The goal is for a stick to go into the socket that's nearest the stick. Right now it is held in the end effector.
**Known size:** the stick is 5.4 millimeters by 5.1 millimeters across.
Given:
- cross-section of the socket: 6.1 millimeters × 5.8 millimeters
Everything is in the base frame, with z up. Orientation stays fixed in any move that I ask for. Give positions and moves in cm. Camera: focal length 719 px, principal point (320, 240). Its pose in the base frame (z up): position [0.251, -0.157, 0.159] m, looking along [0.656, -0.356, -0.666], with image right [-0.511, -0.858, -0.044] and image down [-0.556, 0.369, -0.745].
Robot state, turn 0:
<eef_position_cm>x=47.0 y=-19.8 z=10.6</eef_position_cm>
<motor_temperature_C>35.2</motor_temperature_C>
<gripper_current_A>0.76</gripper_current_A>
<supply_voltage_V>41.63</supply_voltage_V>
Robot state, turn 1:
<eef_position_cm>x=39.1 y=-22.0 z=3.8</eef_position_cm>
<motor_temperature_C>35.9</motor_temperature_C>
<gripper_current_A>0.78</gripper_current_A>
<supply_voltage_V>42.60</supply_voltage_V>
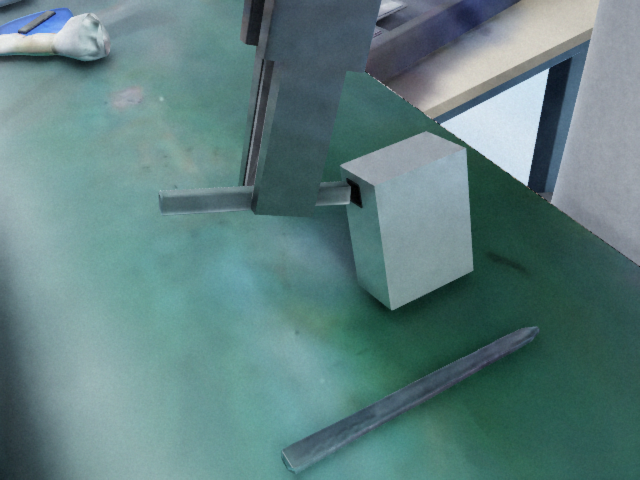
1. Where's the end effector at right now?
x=39.1 y=-22.0 z=3.8

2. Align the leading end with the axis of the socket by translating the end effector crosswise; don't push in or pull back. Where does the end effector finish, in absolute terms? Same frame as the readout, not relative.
x=38.9 y=-22.0 z=3.8

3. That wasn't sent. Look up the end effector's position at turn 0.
x=47.0 y=-19.8 z=10.6
